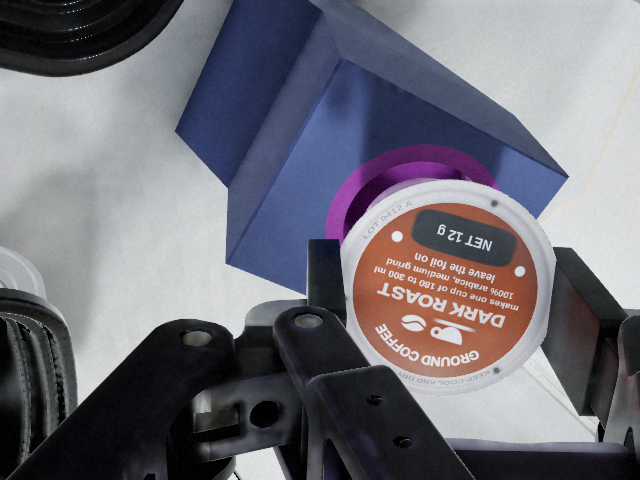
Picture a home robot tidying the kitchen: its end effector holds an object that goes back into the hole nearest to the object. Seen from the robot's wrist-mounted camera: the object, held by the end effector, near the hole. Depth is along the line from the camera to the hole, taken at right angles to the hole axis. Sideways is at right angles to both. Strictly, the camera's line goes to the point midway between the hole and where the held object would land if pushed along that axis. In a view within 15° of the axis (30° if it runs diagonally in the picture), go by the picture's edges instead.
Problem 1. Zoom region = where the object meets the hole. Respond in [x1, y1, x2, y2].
[300, 140, 640, 480]
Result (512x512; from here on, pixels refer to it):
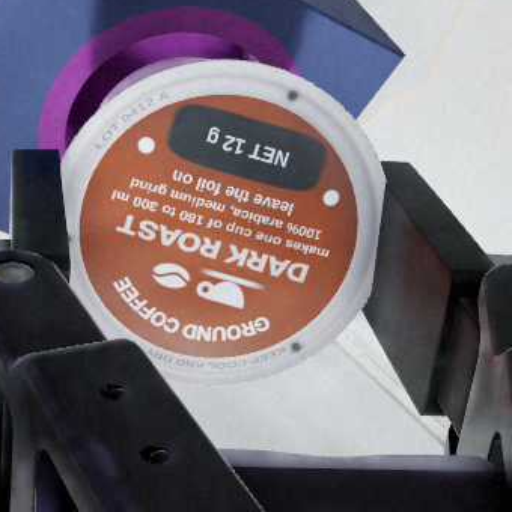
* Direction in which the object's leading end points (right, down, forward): [0.03, -0.25, 0.97]
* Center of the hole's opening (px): (173, 132)
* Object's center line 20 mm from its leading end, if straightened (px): (209, 213)
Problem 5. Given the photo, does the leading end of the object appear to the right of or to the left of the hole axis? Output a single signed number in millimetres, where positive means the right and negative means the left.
0.4
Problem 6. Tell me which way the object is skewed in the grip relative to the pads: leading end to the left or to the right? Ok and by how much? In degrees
Right, 2 deg
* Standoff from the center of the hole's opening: 8.0 mm
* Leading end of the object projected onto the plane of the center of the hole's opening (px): (175, 132)
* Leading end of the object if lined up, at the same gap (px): (182, 153)
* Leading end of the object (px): (184, 153)
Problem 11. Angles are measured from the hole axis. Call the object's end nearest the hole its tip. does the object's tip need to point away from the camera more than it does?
no
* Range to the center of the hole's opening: 21.2 cm
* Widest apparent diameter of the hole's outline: 220 px
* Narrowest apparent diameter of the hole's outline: 184 px
